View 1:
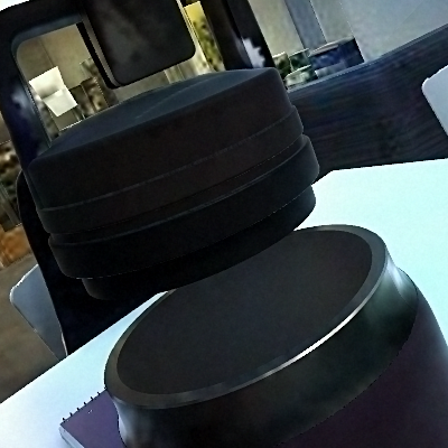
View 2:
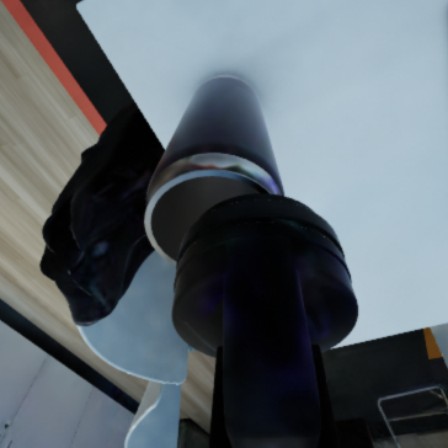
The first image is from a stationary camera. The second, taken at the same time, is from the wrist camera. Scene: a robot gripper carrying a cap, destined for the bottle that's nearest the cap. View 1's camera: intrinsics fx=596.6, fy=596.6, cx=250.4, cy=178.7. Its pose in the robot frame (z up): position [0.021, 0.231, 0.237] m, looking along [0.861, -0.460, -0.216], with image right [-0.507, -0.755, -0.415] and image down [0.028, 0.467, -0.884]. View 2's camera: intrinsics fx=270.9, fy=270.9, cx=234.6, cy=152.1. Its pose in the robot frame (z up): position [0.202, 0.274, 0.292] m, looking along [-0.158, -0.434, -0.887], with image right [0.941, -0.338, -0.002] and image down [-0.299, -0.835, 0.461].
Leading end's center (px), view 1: (201, 236)
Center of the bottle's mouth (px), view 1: (242, 299)
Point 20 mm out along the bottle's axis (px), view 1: (208, 232)
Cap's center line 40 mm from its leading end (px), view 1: (148, 106)
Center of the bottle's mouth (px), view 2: (214, 229)
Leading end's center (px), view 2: (257, 245)
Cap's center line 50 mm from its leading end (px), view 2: (267, 360)
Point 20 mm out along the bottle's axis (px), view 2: (211, 257)
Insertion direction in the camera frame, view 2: [0.00, -0.46, 0.89]
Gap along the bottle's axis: 13 mm
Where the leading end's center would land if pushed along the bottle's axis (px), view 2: (256, 227)
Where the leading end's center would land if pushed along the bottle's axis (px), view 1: (221, 276)

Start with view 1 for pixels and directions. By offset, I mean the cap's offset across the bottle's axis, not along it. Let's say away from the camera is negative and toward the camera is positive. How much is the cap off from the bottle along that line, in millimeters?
-23 mm

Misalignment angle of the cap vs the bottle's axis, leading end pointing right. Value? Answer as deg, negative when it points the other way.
-4

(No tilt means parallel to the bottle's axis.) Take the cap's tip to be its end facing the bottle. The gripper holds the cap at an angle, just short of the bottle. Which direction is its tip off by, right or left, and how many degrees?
Left, 4 degrees

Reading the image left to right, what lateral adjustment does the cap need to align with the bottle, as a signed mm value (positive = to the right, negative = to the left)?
+2 mm

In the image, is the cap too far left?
Yes

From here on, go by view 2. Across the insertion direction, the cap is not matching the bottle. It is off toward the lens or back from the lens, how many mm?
Toward the lens, 2 mm.

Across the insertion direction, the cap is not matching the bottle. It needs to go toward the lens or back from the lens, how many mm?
Back from the lens, 2 mm.
